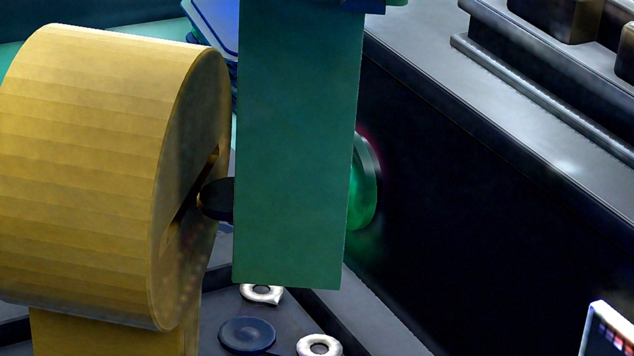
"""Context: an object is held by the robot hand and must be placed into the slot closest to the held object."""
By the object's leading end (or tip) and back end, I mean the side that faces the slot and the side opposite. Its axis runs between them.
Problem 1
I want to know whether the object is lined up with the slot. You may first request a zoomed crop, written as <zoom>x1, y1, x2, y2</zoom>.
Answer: <zoom>90, 80, 320, 310</zoom>
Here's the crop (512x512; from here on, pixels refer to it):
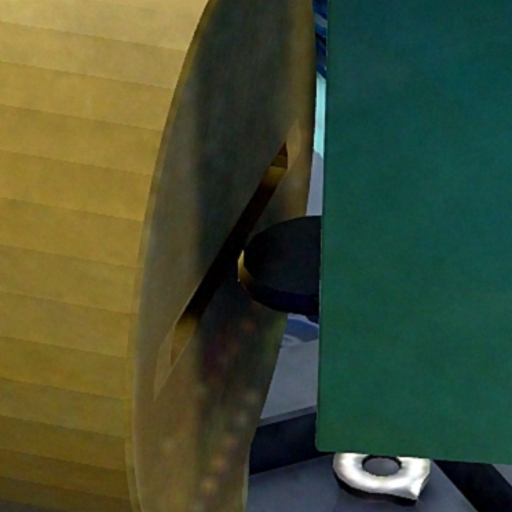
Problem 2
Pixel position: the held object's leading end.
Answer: x=238, y=259
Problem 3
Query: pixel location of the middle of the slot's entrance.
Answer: x=233, y=245
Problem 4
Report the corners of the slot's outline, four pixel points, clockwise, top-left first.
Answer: x=288, y=135, x=287, y=168, x=170, y=369, x=170, y=332
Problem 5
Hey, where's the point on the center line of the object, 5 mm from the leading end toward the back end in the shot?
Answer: x=283, y=262
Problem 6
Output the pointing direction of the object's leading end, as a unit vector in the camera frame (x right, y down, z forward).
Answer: [-0.99, -0.06, 0.11]
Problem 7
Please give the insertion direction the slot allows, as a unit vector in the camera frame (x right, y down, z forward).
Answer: [-0.98, -0.16, 0.15]
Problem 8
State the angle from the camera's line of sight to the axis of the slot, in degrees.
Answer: 76 degrees
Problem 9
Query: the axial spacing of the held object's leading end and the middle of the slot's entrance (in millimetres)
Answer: 1.3 mm
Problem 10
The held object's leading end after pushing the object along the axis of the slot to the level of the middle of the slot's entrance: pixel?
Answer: x=226, y=257
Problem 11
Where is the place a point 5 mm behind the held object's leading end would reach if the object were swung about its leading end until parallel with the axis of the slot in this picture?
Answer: x=282, y=266
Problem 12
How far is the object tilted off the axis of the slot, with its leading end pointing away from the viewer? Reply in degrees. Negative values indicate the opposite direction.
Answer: -2
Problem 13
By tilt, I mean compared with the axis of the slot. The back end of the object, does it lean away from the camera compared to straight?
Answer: Yes
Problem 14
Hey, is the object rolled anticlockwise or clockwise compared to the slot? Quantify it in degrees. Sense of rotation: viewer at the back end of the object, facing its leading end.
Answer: anticlockwise, 1 degree
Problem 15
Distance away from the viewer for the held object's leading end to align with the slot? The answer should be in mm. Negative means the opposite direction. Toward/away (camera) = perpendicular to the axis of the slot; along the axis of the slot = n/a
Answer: 2.0
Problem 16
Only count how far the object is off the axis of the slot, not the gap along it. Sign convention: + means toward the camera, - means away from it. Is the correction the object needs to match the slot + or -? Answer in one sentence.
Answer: The correction is -.
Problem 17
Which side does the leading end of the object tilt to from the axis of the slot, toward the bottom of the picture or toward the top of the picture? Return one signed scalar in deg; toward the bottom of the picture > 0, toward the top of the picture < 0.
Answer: 6
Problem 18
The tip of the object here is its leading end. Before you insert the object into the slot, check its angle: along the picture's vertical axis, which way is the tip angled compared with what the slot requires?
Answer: Down
